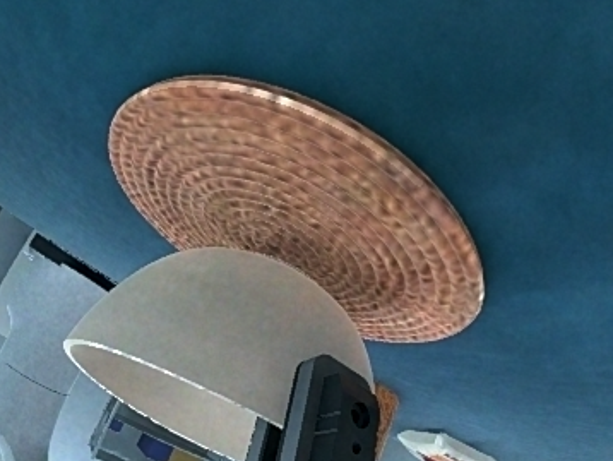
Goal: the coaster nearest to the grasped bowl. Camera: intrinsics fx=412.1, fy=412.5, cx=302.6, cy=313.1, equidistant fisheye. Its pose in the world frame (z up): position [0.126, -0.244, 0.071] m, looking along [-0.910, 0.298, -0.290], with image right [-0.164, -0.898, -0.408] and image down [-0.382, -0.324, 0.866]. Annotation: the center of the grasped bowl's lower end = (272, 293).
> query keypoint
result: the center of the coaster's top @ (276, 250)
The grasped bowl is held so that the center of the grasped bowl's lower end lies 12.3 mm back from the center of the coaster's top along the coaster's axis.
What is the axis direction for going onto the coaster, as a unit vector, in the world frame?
[0.00, 0.00, -1.00]

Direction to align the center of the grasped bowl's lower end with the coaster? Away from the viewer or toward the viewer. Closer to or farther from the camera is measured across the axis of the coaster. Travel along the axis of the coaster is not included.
Toward

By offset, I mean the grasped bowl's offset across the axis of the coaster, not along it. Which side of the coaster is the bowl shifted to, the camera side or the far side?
The far side, 13.0 mm.

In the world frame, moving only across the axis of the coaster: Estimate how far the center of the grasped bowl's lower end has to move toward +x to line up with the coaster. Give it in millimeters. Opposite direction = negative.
14.6

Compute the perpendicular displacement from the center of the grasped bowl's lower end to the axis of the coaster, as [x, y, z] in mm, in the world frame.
[14.6, 0.7, 0.0]

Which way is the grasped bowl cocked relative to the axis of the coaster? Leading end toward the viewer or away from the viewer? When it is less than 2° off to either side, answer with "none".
Away

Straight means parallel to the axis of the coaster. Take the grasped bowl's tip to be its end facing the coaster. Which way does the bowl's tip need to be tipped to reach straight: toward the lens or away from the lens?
Toward the lens, by 12°.

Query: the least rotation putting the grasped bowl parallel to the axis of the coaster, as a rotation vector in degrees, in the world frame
[-5, -11, 0]

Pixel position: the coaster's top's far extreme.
(253, 300)

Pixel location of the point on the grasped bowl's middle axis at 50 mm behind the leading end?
(222, 399)

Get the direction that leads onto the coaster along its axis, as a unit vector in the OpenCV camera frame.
[0.41, -0.87, 0.29]

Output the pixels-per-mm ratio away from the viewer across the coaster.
1.0

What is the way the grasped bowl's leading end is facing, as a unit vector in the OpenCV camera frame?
[0.35, -0.81, 0.48]

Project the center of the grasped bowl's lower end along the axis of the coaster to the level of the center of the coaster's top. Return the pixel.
(285, 268)
